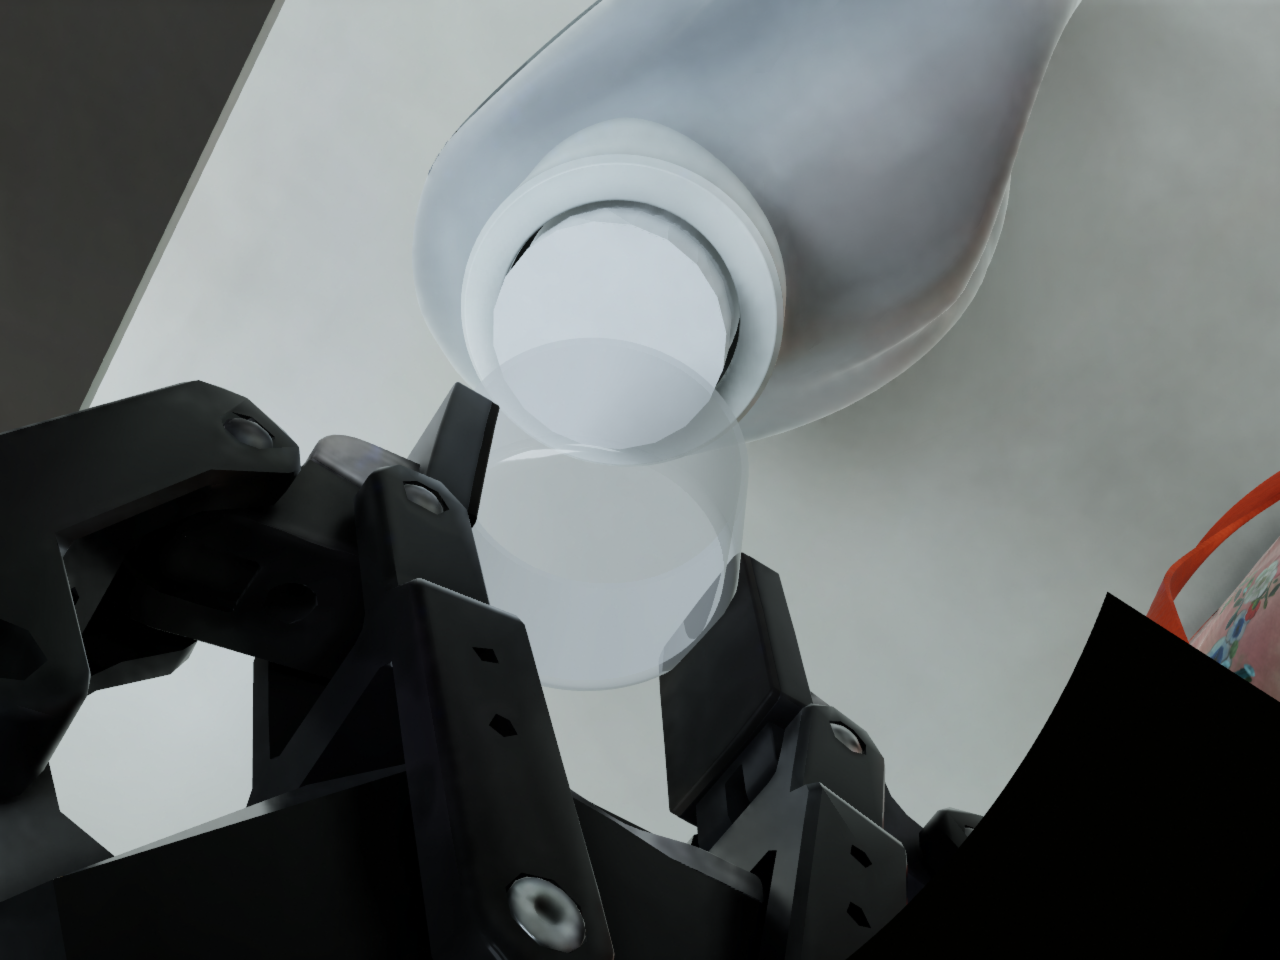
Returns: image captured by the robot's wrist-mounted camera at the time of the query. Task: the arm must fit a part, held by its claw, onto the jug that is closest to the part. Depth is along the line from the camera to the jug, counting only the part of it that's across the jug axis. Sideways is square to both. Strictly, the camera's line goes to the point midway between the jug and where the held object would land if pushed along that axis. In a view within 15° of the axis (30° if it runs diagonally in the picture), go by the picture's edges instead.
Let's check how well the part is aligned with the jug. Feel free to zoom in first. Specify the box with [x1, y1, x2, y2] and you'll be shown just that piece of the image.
[260, 100, 960, 800]
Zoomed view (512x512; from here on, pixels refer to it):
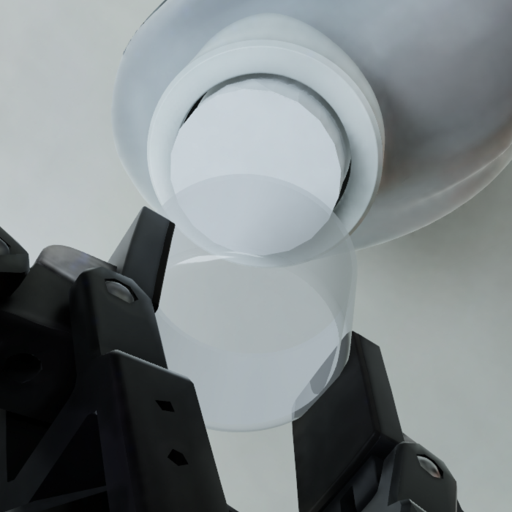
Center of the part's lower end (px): (247, 270)
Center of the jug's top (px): (254, 175)
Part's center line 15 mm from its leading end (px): (238, 312)
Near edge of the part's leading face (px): (296, 184)
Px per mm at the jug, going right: 4.4
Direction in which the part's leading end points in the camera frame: [0.09, -0.55, 0.83]
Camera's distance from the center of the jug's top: 22.0 cm
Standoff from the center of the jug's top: 28 mm
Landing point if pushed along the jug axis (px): (269, 224)
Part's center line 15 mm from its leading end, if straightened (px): (233, 300)
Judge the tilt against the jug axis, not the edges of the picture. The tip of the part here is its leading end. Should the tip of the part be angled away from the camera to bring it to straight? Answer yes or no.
yes
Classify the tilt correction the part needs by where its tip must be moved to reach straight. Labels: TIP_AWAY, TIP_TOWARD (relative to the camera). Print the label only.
TIP_AWAY
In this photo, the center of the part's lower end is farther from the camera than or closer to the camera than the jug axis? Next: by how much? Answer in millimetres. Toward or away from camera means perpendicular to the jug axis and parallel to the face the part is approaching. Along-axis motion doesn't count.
9 mm farther
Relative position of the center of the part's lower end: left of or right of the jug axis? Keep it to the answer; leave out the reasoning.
Right
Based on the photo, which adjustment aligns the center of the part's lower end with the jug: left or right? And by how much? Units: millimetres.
8 mm left
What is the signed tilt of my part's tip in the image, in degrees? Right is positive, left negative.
-8°
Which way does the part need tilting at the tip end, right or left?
Right
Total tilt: 11 degrees
